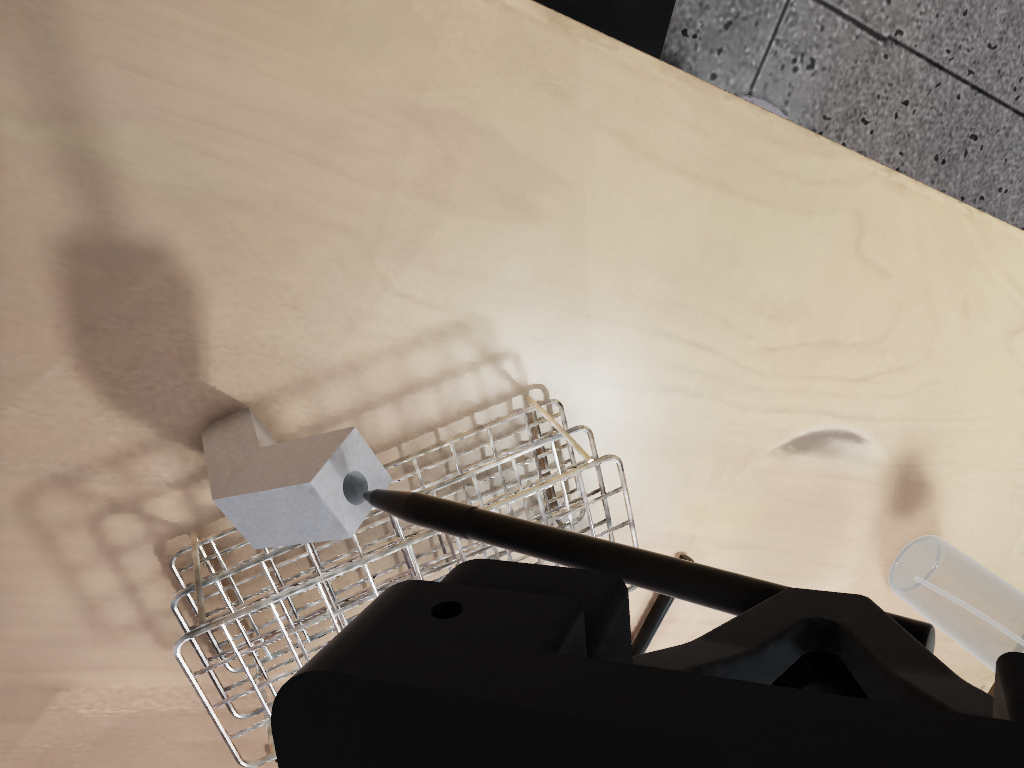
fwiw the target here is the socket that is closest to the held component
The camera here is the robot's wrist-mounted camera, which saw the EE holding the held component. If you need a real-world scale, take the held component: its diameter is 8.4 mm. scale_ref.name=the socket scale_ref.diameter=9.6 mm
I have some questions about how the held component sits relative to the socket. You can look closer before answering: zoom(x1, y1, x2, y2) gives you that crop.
zoom(320, 390, 470, 540)
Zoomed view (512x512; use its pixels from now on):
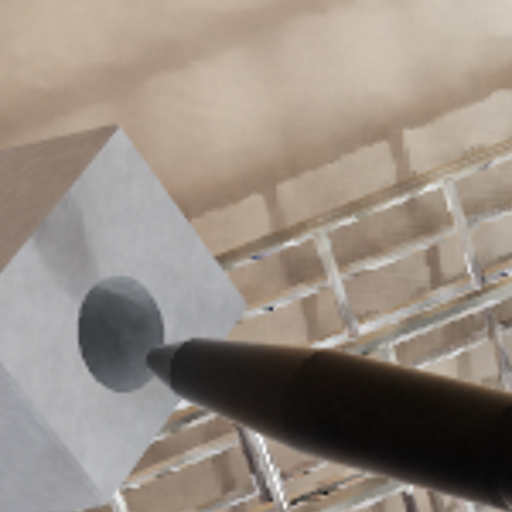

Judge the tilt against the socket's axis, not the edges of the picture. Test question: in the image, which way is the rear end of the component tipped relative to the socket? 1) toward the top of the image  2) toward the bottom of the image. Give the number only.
2

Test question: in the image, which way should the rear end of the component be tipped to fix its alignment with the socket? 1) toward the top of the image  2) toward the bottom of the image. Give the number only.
1

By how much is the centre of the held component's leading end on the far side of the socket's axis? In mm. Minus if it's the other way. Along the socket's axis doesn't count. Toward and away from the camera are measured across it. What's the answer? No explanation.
-1

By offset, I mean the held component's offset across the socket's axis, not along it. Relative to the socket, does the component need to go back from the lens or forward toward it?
Back from the lens, 1 mm.

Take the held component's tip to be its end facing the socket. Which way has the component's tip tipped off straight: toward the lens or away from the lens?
Away from the lens, by 4.8°.

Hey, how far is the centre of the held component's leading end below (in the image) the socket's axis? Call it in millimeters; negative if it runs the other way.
2

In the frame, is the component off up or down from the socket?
down
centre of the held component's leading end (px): (153, 358)
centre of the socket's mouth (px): (121, 333)
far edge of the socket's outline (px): (164, 327)
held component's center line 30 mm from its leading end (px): (416, 430)
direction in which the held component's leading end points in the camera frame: [-0.76, -0.09, 0.64]
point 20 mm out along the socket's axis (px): (298, 304)
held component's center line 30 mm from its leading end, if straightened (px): (433, 314)
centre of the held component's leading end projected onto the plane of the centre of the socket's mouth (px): (118, 364)
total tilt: 16.6°
